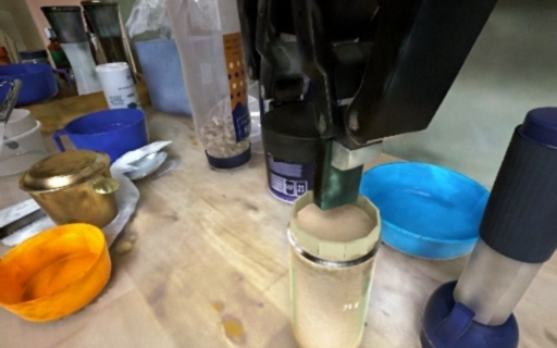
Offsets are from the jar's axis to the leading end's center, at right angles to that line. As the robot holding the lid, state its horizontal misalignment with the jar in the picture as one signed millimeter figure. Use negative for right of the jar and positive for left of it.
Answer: +14.7 mm
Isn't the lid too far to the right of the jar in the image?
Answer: No
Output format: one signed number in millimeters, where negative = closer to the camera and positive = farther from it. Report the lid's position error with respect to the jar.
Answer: 24.5
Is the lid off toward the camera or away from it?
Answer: away
